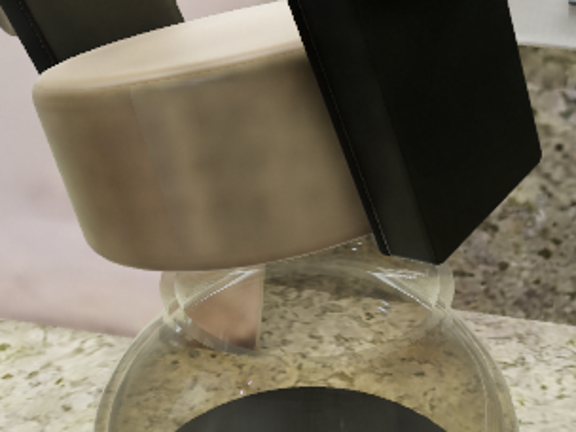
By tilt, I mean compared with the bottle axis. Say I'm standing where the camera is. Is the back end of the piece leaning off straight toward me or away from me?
Away

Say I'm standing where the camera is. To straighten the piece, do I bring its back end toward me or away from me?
Toward

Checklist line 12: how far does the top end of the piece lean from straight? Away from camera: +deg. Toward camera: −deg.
7°

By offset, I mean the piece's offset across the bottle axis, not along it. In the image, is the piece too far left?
Yes

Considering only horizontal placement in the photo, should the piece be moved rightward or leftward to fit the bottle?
It should be moved rightward.

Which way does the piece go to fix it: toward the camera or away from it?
Away from the camera, 1 mm.

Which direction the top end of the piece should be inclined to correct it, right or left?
It should be inclined to the right.
